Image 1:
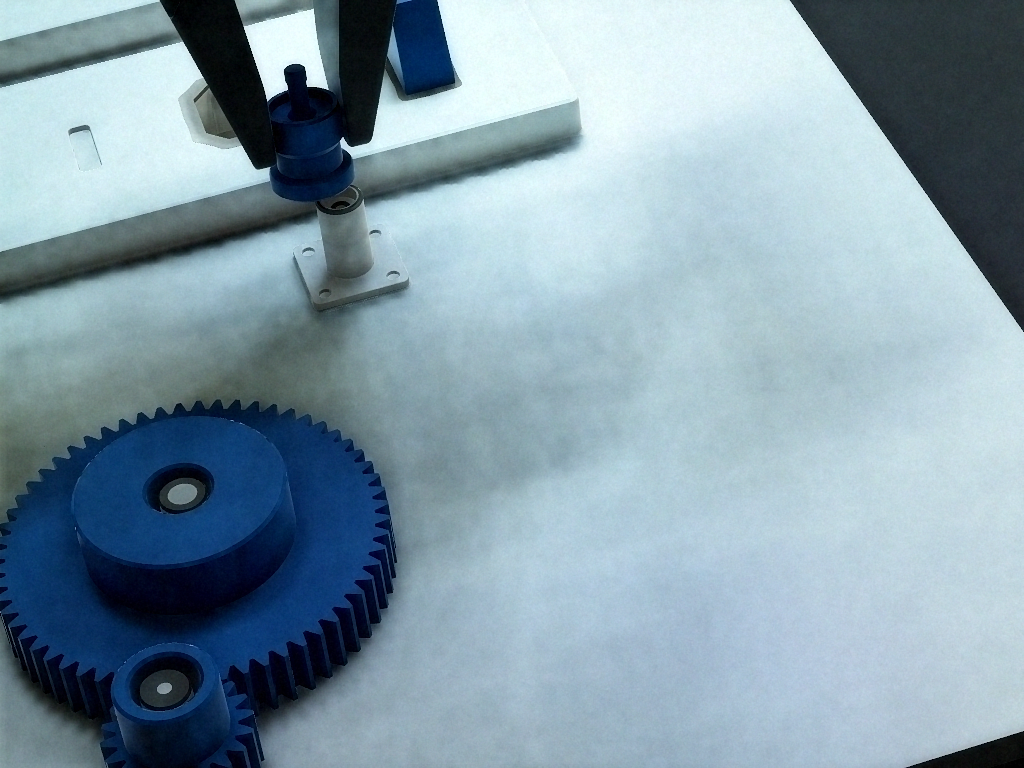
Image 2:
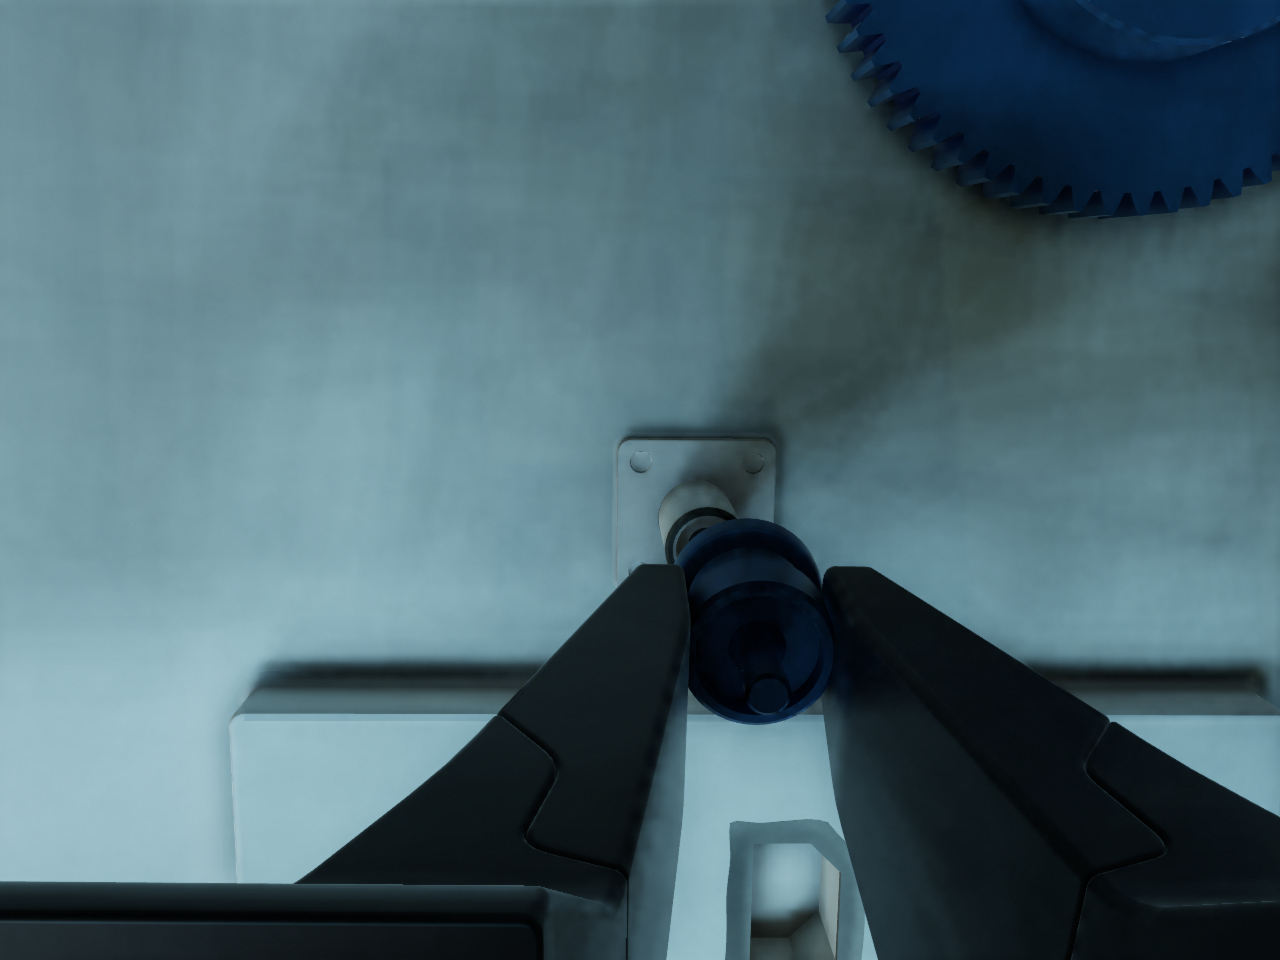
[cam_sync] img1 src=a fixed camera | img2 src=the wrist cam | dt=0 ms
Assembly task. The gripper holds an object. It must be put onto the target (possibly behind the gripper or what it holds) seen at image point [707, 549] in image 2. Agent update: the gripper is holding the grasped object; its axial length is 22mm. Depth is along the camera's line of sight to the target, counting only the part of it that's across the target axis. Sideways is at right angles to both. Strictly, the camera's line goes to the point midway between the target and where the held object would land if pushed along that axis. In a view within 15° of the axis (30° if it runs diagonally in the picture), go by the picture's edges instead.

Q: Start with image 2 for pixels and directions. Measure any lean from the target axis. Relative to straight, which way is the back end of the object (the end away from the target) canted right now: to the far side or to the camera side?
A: Far side

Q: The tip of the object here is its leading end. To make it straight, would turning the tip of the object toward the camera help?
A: No

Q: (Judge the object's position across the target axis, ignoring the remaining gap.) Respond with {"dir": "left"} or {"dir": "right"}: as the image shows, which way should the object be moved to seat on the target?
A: {"dir": "left"}

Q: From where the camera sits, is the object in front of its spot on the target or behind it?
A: behind

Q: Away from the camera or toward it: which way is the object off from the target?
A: away

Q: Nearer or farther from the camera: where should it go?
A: nearer

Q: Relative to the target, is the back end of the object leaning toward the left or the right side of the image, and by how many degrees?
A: Toward the left side, 4 degrees

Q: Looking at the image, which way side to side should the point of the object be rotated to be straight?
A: Left
